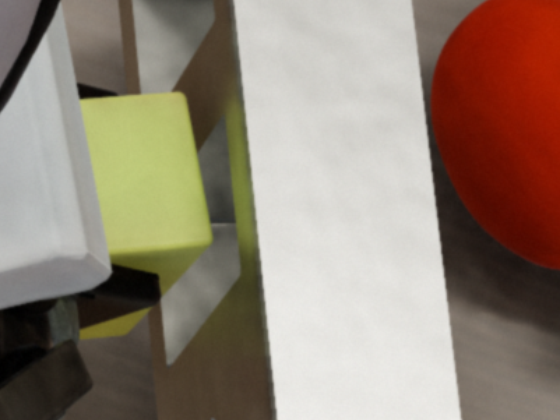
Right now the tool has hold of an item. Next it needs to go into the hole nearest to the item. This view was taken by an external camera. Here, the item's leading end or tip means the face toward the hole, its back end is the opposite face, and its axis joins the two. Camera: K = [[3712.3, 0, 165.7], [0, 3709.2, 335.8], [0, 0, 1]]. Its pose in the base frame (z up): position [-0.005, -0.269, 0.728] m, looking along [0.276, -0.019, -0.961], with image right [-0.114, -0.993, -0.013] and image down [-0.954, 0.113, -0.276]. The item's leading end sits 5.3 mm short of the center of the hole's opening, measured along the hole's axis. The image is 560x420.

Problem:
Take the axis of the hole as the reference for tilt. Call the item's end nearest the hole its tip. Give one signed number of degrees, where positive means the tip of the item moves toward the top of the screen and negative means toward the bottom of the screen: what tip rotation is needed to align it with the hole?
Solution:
-4
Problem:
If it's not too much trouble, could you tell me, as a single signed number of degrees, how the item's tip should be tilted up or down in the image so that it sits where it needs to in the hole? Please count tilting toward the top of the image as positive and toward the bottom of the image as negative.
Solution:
-4°
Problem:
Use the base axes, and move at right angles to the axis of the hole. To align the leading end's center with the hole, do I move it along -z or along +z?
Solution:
+z
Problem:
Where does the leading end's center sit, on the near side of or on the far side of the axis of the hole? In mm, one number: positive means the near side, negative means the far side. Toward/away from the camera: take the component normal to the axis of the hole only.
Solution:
-8
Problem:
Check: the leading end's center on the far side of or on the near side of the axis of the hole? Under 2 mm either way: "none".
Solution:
far side
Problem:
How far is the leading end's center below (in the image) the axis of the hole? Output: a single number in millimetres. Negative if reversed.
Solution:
-6
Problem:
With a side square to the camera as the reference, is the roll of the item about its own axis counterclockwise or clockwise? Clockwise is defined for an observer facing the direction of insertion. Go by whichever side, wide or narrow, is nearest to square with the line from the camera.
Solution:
counterclockwise
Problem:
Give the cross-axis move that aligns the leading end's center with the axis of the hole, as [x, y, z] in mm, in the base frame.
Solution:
[-7.7, -1.1, 5.4]
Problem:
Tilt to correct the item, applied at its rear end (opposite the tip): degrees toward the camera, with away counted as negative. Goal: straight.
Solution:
-4°
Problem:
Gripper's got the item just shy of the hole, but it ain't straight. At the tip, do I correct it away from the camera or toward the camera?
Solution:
Toward
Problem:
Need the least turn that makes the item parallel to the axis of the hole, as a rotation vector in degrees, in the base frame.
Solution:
[-3, 1, -5]
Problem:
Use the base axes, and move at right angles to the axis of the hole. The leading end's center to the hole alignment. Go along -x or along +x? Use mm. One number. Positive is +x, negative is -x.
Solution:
-8
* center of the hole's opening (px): [195, 246]
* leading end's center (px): [157, 217]
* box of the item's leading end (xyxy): [103, 89, 216, 336]
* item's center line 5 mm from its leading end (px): [132, 219]
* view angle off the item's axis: 72 degrees
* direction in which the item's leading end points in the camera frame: [0.95, -0.10, 0.30]
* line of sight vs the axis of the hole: 76 degrees
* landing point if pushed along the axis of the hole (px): [184, 216]
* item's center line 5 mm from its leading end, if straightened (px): [131, 217]
